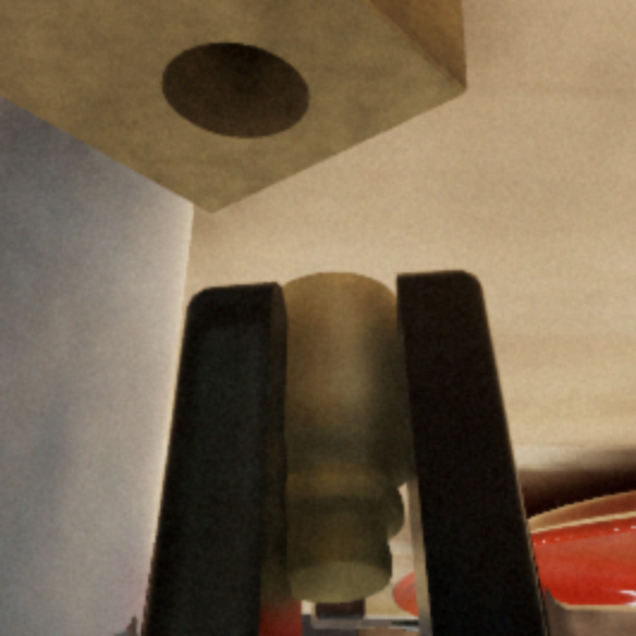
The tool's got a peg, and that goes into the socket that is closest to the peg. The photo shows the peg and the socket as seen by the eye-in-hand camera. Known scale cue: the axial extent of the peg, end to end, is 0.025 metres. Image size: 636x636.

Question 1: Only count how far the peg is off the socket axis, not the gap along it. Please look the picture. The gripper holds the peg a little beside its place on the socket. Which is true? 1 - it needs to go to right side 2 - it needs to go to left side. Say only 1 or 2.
2
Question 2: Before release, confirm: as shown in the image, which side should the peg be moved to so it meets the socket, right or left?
Left
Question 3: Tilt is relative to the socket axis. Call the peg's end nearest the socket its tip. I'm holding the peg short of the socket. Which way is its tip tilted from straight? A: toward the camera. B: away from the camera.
B
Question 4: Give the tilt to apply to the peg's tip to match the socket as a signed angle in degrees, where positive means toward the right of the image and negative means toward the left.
+2.0°
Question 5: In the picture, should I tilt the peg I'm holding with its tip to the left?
No
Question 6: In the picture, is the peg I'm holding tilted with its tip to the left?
Yes
